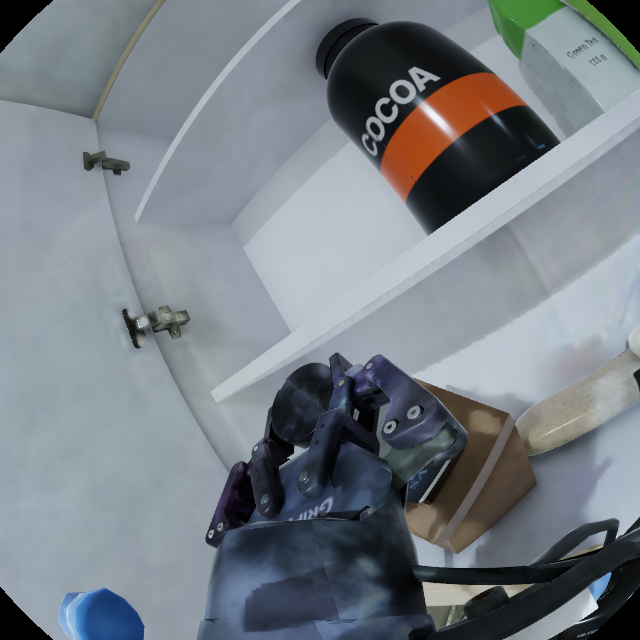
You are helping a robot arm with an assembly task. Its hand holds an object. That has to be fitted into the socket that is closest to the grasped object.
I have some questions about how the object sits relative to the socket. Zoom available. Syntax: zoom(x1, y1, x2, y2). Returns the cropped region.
zoom(220, 330, 530, 640)
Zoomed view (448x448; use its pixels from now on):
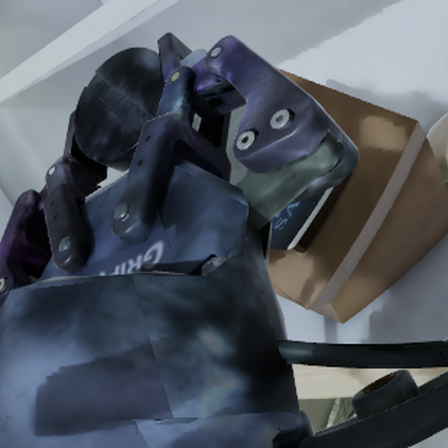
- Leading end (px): x=282, y=184
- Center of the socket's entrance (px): x=290, y=187
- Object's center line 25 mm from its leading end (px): x=267, y=177
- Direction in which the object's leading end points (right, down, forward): [0.65, 0.56, 0.52]
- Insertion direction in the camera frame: [0.67, 0.51, 0.54]
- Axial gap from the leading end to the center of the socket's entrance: 5.8 mm
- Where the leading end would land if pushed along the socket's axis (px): x=285, y=185
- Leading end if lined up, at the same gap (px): x=287, y=185
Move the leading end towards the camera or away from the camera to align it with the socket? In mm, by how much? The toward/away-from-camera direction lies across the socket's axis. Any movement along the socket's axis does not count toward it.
Towards, 4.3 mm
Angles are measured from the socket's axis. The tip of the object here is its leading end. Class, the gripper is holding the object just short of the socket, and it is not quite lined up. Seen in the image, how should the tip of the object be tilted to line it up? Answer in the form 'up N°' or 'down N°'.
up 3°
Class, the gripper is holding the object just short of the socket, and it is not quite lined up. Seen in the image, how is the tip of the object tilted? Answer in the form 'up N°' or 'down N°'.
down 3°
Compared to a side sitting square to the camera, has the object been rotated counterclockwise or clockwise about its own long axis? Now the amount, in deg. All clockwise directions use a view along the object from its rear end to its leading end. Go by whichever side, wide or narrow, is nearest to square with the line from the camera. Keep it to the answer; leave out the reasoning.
Clockwise, 5°
